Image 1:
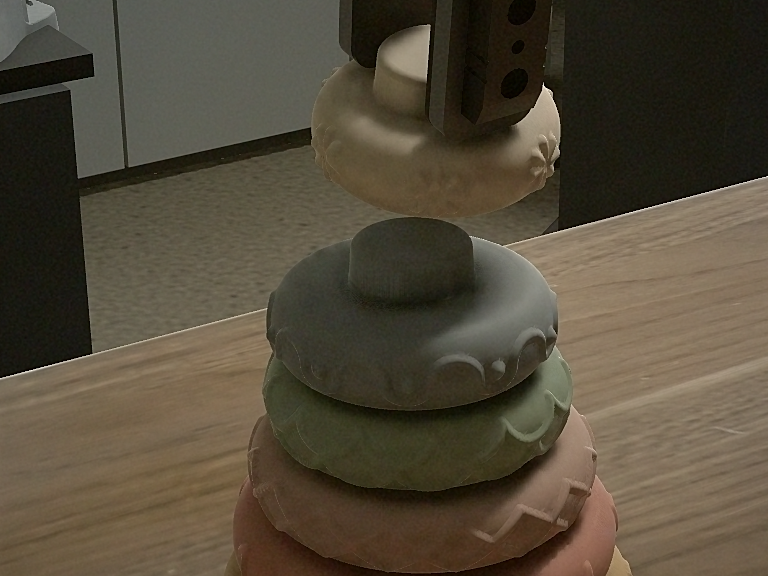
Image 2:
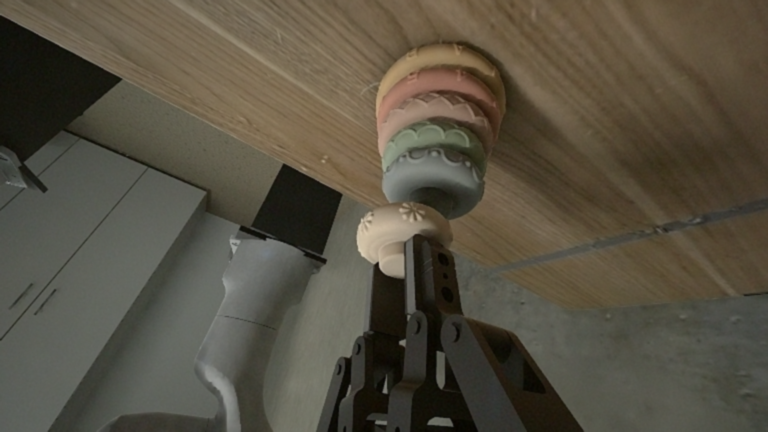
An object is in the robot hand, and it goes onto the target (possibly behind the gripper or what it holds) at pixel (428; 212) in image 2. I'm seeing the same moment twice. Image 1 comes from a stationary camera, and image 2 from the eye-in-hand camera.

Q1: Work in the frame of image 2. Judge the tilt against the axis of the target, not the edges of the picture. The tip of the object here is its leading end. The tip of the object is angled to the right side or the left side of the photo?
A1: It is angled to the left side.

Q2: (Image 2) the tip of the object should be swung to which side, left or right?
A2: right

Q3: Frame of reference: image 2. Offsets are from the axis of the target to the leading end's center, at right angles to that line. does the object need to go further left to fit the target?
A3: no

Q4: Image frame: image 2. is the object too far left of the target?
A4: yes

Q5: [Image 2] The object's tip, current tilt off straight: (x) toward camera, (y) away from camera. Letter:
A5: y
